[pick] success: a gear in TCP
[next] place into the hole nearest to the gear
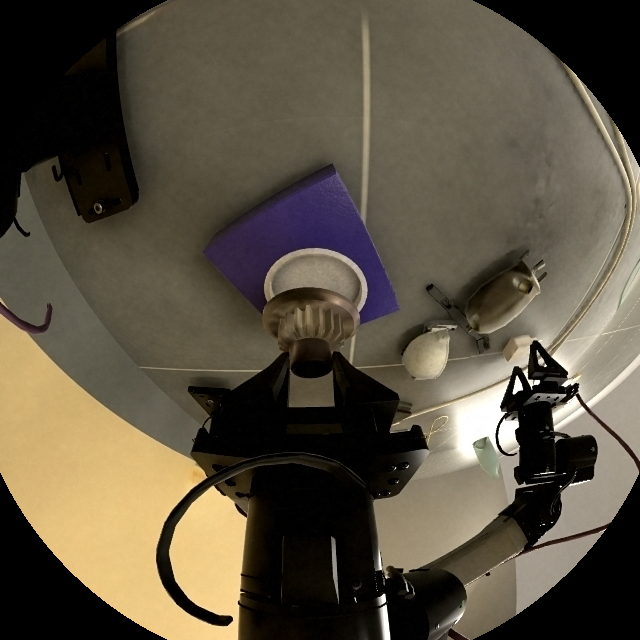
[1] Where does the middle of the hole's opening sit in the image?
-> (316, 294)
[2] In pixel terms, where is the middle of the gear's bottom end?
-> (311, 319)
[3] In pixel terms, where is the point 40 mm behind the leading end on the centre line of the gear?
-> (311, 363)
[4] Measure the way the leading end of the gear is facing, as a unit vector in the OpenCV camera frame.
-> [-0.01, -0.81, 0.58]
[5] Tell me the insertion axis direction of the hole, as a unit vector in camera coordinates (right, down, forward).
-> [-0.02, -0.72, 0.69]
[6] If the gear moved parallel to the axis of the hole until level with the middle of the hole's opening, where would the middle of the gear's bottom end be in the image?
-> (311, 300)
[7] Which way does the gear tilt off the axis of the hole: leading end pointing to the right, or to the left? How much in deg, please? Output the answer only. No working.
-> Right, 0.4°
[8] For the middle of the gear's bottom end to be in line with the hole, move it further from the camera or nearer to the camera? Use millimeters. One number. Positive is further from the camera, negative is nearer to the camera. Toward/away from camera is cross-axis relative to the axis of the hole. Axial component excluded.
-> -7.3
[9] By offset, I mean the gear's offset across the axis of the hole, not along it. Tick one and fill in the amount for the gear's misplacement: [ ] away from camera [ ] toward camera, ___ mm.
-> Away from camera, 7.3 mm
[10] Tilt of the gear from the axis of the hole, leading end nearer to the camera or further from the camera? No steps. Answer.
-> Nearer
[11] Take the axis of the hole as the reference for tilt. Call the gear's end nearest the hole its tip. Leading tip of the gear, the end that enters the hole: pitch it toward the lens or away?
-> Away
